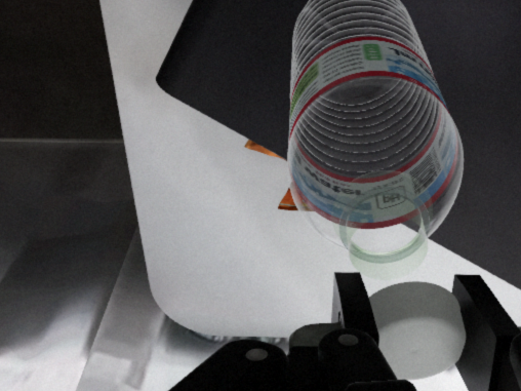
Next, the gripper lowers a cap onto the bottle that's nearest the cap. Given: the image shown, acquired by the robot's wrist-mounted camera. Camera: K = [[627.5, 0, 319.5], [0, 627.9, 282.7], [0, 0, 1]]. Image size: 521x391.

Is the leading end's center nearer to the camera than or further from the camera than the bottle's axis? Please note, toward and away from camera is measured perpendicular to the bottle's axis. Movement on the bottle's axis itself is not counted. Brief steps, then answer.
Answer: Leading end at (407, 317), bottle at (384, 228)
Gap along the axis ≈ 39.6 mm
Pushed straight on, it lands at (393, 231)
Its miss has a component of 4.8 px further from the camera
Scale that way ≈ 2.61 px/mm
Offset = 4.8 / 2.61 = 1.8 mm
=> Further
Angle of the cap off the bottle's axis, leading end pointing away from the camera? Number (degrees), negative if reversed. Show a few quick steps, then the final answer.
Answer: If it were straight, the cap would be seen about 44° from end-on
It's seen about 50° from end-on
Its tail end leans 50 - 44 = 6° further from the camera, so its leading end points nearer to the camera
=> -6
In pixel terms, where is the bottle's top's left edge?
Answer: (339, 236)
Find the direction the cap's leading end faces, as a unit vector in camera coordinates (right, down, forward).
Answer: [-0.04, -0.71, 0.70]
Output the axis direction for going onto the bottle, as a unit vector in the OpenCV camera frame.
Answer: [-0.01, -0.64, 0.77]
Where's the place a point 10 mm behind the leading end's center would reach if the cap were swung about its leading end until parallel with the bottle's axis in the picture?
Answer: (412, 344)
